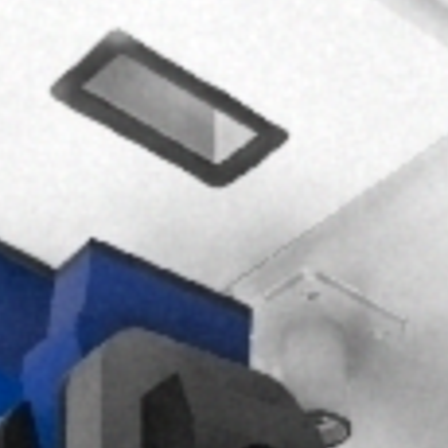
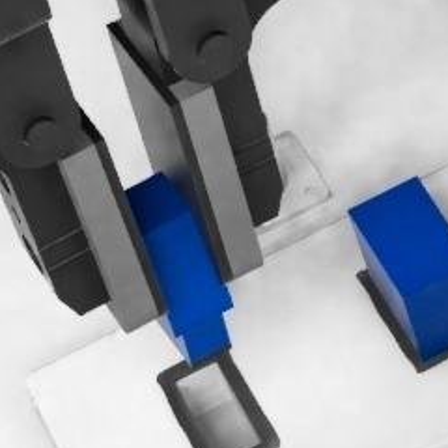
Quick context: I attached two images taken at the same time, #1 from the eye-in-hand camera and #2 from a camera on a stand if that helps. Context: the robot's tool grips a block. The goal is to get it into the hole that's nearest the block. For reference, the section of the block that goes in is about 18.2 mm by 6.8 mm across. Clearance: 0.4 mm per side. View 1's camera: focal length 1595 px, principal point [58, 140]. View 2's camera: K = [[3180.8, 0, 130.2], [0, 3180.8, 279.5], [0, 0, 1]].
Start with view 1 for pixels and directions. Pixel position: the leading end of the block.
[154, 288]

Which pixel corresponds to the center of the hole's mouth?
[170, 114]

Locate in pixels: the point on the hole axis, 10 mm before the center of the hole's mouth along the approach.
[169, 185]

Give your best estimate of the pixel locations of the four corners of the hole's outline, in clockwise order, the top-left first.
[76, 90], [121, 51], [263, 137], [217, 172]

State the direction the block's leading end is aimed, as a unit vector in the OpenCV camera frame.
[0.11, -0.77, 0.63]

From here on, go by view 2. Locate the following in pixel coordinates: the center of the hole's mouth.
[217, 410]

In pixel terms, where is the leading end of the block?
[184, 321]

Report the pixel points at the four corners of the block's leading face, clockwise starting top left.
[136, 294], [175, 274], [232, 348], [192, 369]

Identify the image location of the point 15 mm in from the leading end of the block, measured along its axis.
[164, 255]

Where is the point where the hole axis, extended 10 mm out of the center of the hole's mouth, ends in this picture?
[200, 371]

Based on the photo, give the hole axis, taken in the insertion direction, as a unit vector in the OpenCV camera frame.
[0.27, 0.62, 0.74]

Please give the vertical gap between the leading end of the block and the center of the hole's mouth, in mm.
23.2 mm

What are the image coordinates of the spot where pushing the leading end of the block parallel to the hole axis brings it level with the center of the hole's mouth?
[222, 412]

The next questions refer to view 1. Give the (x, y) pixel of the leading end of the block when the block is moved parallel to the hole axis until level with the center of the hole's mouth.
[160, 113]

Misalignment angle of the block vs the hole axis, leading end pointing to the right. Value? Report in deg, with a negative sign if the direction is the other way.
3

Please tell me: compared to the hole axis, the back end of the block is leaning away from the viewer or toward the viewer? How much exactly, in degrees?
Away, 3°

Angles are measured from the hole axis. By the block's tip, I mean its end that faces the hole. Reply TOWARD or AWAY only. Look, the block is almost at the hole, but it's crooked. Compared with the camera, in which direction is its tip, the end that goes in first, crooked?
TOWARD

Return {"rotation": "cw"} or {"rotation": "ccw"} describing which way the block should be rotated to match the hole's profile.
{"rotation": "cw"}
